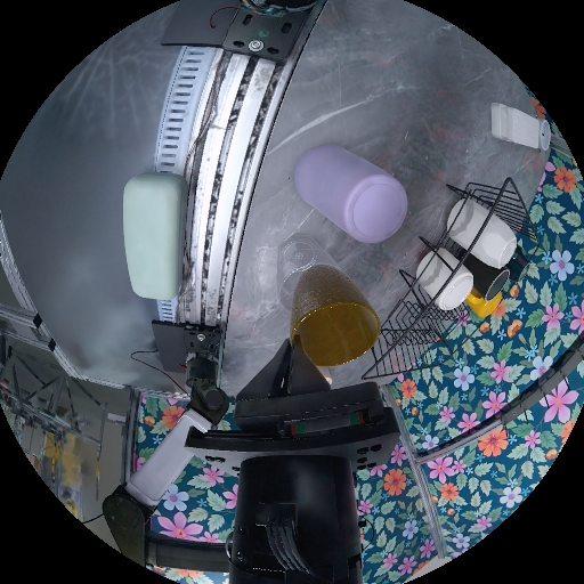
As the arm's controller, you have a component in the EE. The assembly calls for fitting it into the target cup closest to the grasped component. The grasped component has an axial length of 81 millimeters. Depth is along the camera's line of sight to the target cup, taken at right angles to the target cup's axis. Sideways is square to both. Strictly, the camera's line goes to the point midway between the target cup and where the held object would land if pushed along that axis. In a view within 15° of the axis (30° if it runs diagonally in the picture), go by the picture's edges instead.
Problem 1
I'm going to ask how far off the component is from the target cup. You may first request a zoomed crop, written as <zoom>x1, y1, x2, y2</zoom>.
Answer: <zoom>210, 160, 440, 390</zoom>
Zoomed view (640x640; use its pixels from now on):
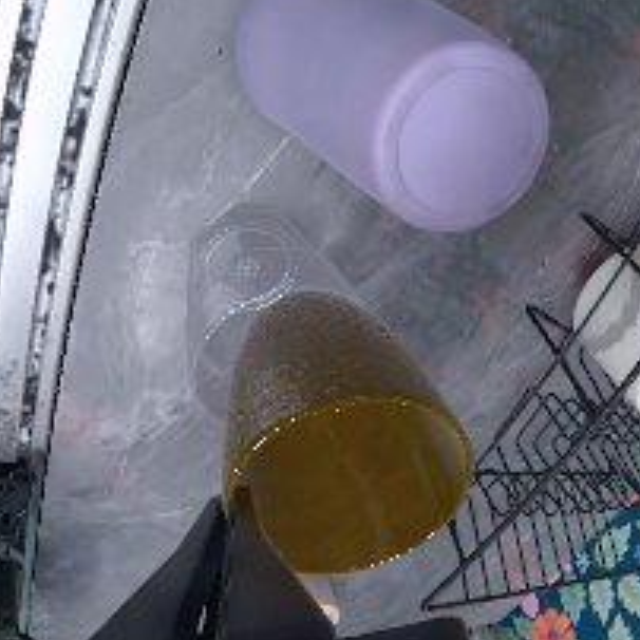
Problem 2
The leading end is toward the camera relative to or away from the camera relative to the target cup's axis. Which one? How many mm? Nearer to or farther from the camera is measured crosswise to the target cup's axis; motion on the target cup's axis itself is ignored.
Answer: toward, 19 mm
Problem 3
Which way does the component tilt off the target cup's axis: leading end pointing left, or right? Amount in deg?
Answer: right, 4.0°
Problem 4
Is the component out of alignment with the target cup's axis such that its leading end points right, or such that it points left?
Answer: right
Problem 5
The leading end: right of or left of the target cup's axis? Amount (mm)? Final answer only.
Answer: right, 11 mm
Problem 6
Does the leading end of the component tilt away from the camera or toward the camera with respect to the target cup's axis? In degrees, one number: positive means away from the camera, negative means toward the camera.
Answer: 9.4
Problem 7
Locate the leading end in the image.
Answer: (307, 344)
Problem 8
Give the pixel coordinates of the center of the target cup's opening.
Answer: (288, 369)
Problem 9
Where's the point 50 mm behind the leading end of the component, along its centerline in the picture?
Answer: (332, 428)
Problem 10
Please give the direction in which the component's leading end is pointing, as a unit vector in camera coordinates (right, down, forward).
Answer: [-0.05, -0.56, 0.82]
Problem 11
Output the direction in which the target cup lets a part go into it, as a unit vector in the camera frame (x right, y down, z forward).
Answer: [-0.18, -0.65, 0.74]
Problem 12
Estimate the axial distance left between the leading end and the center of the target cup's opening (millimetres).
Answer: 11 mm
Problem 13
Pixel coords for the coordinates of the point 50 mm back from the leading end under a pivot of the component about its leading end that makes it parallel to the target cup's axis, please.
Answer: (348, 440)
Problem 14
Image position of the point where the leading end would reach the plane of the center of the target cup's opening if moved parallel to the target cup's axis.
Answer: (300, 328)
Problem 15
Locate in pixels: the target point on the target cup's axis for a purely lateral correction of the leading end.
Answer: (294, 386)
